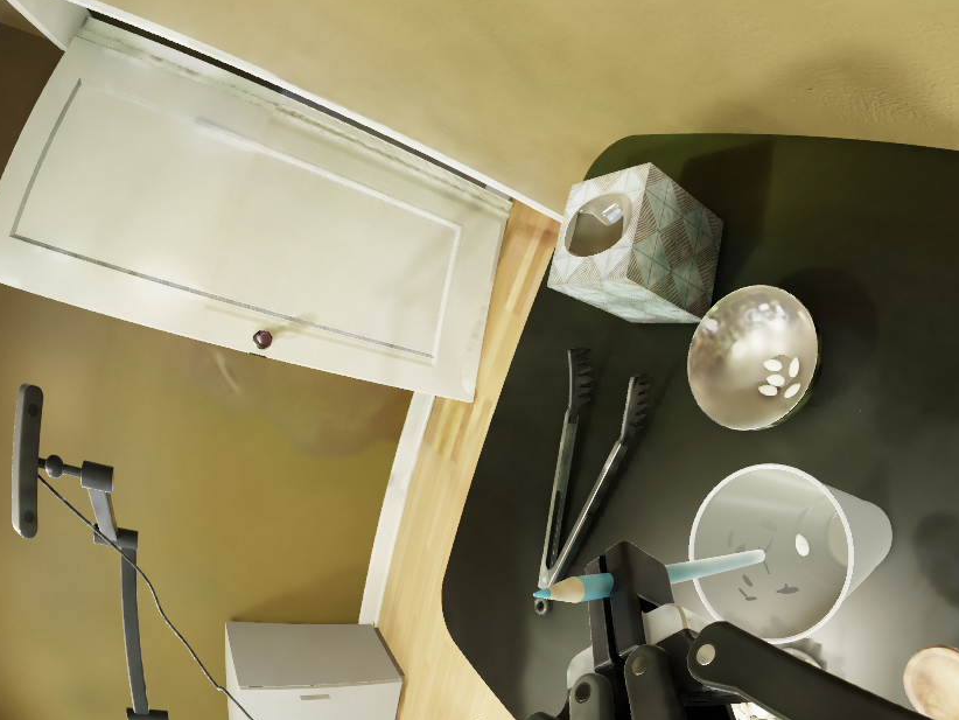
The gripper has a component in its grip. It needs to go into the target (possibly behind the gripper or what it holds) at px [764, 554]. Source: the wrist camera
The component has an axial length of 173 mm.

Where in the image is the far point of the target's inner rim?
[692, 566]
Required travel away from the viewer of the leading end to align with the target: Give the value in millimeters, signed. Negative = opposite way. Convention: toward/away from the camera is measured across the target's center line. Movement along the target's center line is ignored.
-0.1
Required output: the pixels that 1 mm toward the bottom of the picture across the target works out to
1.9
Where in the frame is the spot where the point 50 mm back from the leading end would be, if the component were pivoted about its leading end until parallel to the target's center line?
[706, 564]
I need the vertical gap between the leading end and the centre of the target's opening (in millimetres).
5.5 mm
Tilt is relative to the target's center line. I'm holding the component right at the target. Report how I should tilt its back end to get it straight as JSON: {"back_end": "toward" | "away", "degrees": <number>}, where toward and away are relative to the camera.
{"back_end": "away", "degrees": 11}
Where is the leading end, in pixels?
[759, 555]
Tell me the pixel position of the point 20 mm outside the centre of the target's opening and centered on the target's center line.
[746, 558]
